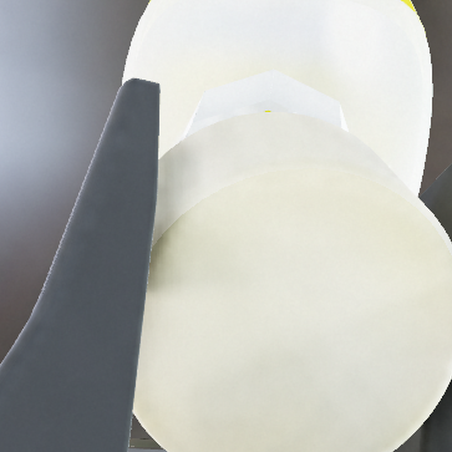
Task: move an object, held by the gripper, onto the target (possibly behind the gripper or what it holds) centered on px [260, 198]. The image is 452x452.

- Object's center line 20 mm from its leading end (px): [296, 334]
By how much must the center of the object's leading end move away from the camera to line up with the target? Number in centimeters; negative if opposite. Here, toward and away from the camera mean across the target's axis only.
0.34
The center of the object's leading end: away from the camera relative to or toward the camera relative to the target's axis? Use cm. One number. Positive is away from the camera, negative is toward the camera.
-0.34
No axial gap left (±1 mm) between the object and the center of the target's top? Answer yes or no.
No
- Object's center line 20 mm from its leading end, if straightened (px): [257, 346]
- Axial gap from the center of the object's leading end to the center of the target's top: 2.79 cm
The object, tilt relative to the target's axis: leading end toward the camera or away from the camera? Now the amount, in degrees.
Away, 4.5 deg
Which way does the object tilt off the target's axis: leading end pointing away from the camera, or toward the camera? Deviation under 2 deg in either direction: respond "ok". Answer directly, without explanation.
Away
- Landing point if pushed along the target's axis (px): [274, 176]
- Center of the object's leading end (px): [265, 259]
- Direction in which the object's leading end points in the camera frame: [-0.13, -0.27, 0.95]
